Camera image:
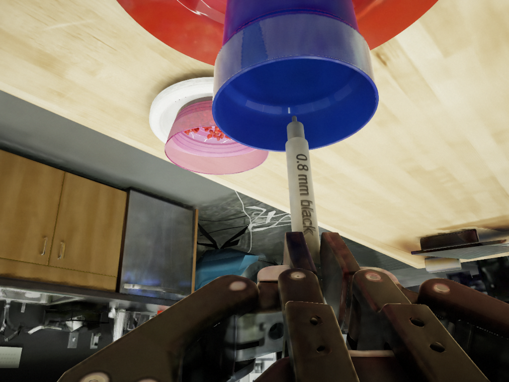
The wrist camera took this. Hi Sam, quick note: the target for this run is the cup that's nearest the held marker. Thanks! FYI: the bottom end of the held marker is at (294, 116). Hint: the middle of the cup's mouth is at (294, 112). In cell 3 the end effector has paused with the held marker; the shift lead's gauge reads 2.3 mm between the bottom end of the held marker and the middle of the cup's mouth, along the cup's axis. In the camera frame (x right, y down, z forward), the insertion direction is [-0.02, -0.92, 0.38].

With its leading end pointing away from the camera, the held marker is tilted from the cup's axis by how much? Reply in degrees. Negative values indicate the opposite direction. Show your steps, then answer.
If it were straight, the held marker would be seen about 58° from end-on
It's seen about 44° from end-on
Its back end leans 58 - 44 = 14° nearer to the camera, so its leading end points further from the camera
Final answer: 14
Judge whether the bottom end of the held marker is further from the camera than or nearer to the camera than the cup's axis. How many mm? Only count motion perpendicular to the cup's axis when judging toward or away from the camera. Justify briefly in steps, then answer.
Leading end at (294, 116), cup at (294, 112)
Gap along the axis ≈ 2.3 mm
Pushed straight in, it lands at (293, 112)
Its miss has a component of 0.3 px further from the camera
Scale that way ≈ 1.03 px/mm
Offset = 0.3 / 1.03 = 0.3 mm
Final answer: further, 0.3 mm
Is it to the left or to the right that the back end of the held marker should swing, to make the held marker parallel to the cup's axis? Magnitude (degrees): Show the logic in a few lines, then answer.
Leading end at (294, 116)
50 mm back along its center line: (301, 191)
If it were straight, that would be at (299, 203)
The difference has a component of 2.6 px to the right
At about 2.1 px/mm, that's 2.6 / 2.1 = 1.2 mm
Its back end leans asin(1.2 / 50) = 1° that way, so its leading end points to the left
Final answer: left, 1°
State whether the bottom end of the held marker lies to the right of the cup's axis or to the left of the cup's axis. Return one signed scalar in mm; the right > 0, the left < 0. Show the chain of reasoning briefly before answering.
Leading end at (294, 116), cup at (294, 112)
Gap along the axis ≈ 2.3 mm
Pushed straight in, it lands at (293, 112)
Its miss has a component of 0.4 px to the left
Scale that way ≈ 1.86 px/mm
Offset = 0.4 / 1.86 = 0.2 mm
Final answer: -0.2
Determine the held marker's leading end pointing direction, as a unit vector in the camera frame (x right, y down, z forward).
[-0.01, -0.81, 0.59]
